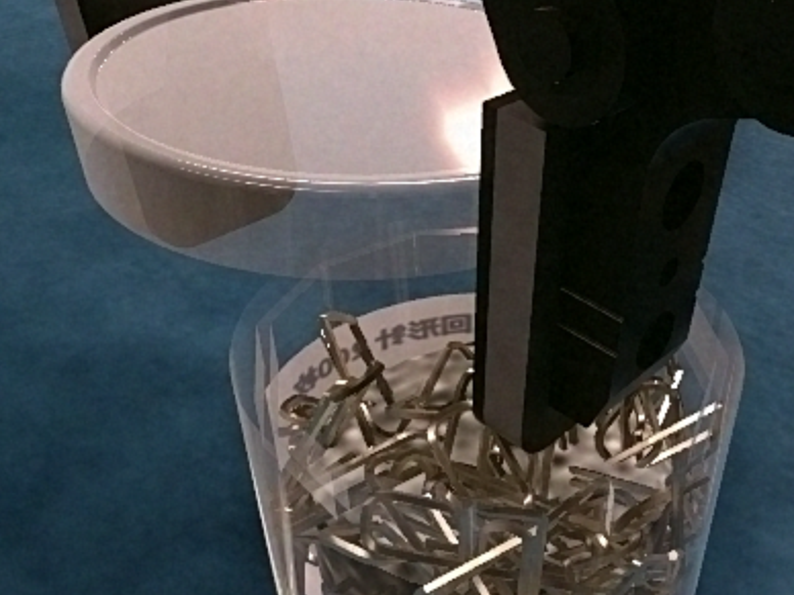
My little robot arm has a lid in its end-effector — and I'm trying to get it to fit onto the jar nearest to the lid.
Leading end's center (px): (372, 144)
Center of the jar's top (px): (498, 341)
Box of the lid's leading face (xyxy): [85, 53, 625, 279]
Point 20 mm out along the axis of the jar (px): (500, 172)
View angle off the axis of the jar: 53.9°
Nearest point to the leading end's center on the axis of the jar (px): (499, 232)
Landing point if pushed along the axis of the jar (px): (380, 248)

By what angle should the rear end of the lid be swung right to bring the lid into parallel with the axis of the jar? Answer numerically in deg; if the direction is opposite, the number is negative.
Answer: 0.5

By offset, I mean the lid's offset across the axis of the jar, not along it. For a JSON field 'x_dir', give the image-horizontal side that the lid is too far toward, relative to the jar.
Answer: left

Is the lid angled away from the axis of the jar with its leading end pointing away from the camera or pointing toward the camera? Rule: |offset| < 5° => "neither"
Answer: neither

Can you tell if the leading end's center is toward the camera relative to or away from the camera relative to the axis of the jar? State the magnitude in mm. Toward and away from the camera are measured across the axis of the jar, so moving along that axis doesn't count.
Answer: Away, 19.6 mm

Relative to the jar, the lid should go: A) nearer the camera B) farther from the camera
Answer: A
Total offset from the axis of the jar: 23.4 mm
